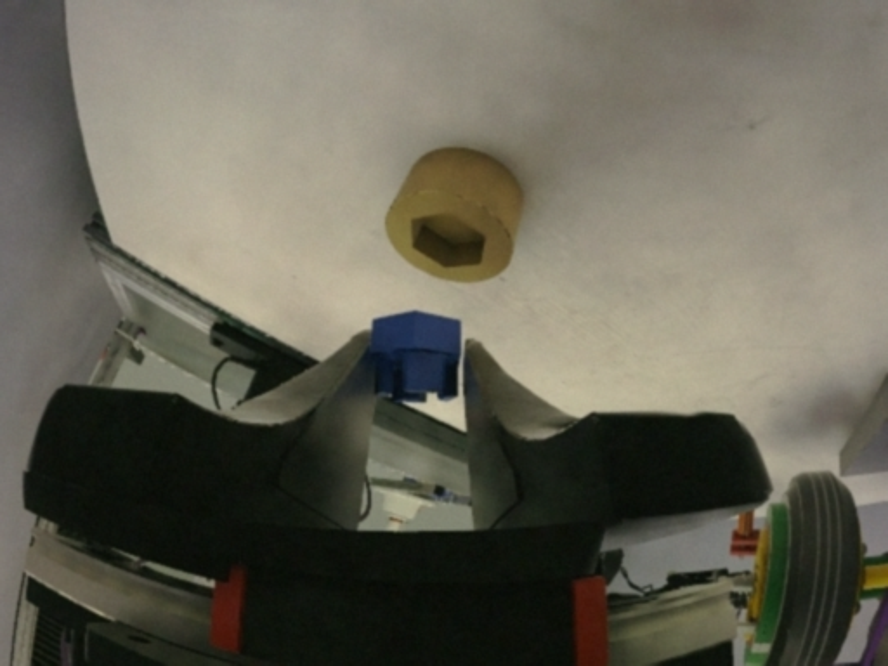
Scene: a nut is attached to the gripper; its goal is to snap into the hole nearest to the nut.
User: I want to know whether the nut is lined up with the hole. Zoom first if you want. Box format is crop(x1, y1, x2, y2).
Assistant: crop(320, 150, 620, 450)
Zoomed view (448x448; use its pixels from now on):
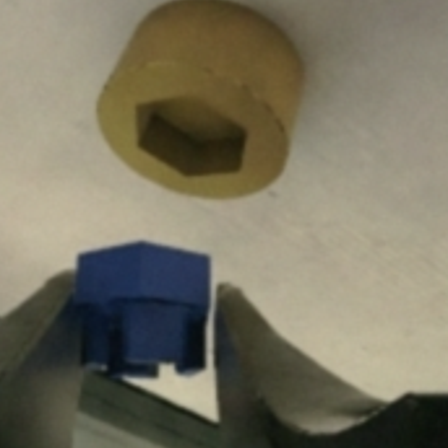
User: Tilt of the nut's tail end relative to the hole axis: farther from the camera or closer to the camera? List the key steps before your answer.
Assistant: If it were straight, the nut would be seen about 63° from end-on
It's seen about 71° from end-on
Its tail end leans 71 - 63 = 8° farther from the camera, so its leading end points closer to the camera
Answer: farther
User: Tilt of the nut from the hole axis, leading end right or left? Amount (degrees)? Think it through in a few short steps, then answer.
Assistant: Leading end at (145, 266)
20 mm back along its center line: (142, 352)
If it were straight, that would be at (117, 344)
The difference has a component of 27.0 px right
At about 4.61 px/mm, that's 27.0 / 4.61 = 5.9 mm
Its tail end leans asin(5.9 / 20) = 17° that way, so its leading end points left
Answer: 17° left
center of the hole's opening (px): (189, 138)
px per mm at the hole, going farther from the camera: 2.4
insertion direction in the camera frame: [0.27, -0.84, 0.46]
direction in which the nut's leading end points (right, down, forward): [0.01, -0.95, 0.31]
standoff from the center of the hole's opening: 41.6 mm
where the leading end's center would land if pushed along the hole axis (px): (193, 134)
